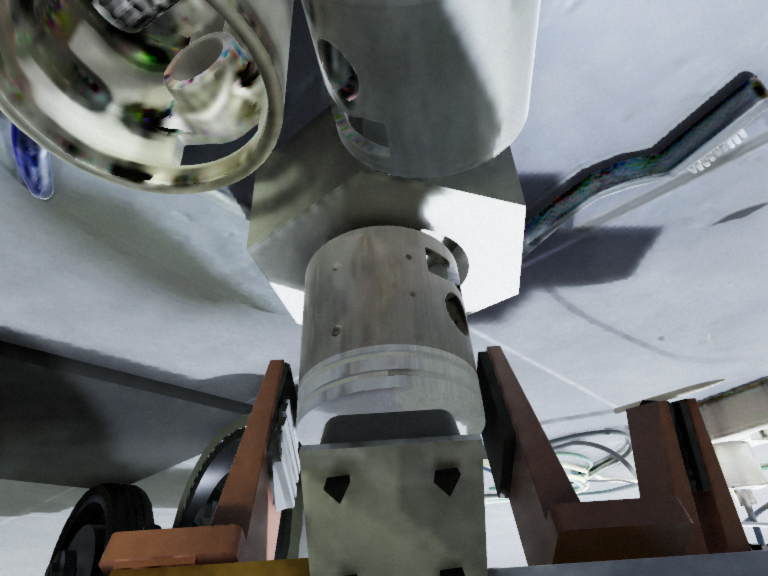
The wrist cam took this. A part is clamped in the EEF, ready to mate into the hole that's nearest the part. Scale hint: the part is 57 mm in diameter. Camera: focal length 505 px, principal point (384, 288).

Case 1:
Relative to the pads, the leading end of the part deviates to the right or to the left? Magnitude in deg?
0°
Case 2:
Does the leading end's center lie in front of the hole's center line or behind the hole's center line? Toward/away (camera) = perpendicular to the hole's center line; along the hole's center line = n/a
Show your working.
Leading end at (381, 280), hole at (394, 274)
Gap along the axis ≈ 5.9 mm
Pushed straight in, it lands at (381, 267)
Its miss has a component of 8.4 px toward the viewer
Scale that way ≈ 1.47 px/mm
Offset = 8.4 / 1.47 = 5.7 mm
Final answer: In front
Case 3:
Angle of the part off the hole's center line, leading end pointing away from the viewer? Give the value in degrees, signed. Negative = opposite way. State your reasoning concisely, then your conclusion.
If it were straight, the part would be seen about 56° from end-on
It's seen about 50° from end-on
Its back end leans 56 - 50 = 6° toward the viewer, so its leading end points away from the viewer
Final answer: 6
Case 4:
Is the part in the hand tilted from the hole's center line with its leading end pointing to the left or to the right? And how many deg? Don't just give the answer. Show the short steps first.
Leading end at (381, 280)
50 mm back along its center line: (389, 401)
If it were straight, that would be at (389, 408)
The difference has a component of 0.7 px to the right
At about 3.14 px/mm, that's 0.7 / 3.14 = 0.2 mm
Its back end leans asin(0.2 / 50) = 0° that way
Final answer: 0°
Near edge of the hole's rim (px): (392, 227)
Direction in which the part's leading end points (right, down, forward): [-0.05, -0.78, 0.63]
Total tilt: 6°
